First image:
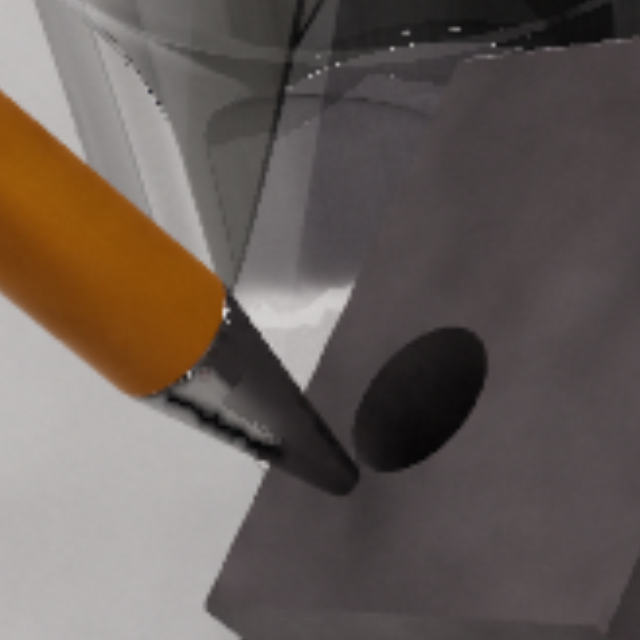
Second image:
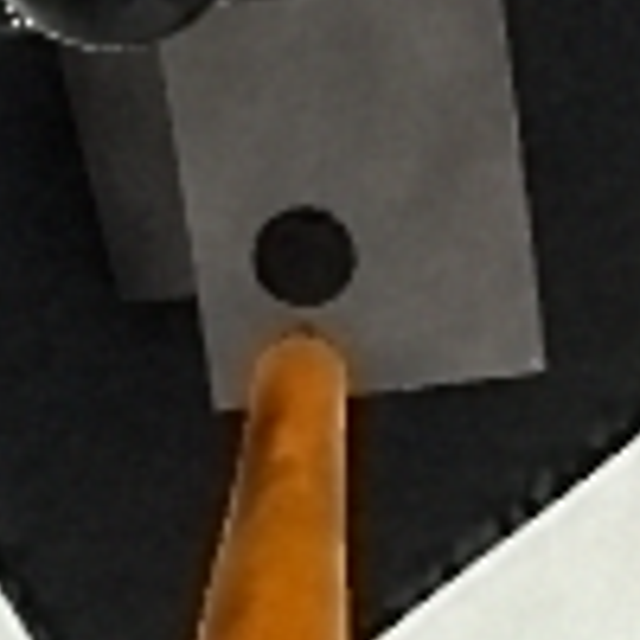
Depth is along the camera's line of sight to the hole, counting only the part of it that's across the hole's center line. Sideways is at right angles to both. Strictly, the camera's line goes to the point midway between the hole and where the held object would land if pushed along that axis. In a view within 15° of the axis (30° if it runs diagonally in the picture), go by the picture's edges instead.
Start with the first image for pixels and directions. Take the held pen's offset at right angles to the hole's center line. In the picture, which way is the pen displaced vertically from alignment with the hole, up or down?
Down
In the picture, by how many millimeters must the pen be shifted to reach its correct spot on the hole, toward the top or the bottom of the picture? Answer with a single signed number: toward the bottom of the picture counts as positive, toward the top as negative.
-7.5 mm
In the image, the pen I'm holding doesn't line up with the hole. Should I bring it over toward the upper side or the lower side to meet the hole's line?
upper
